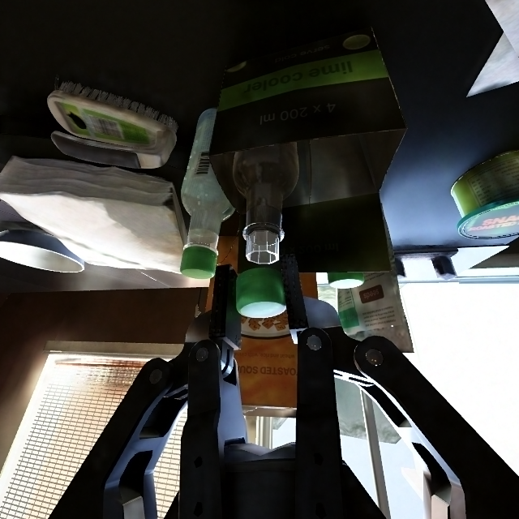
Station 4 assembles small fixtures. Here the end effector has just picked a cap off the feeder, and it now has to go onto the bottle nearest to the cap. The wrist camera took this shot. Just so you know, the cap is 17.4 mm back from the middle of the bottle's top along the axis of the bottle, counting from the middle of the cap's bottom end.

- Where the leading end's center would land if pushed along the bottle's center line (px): (261, 251)

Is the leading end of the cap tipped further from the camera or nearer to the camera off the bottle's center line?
Further

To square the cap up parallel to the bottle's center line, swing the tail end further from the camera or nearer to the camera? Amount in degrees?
Further, 10°

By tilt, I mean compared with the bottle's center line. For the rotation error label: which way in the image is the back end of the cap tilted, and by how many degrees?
Right, 5°
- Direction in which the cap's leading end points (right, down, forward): [-0.05, -0.83, 0.56]
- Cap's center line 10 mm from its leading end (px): (261, 297)
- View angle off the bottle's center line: 65°
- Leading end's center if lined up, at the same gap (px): (261, 285)
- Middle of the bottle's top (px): (262, 257)
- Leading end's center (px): (260, 280)

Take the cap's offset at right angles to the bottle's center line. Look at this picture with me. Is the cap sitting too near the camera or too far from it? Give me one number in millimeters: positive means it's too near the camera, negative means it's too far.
+8.6 mm

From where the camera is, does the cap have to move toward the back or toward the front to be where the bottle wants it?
back
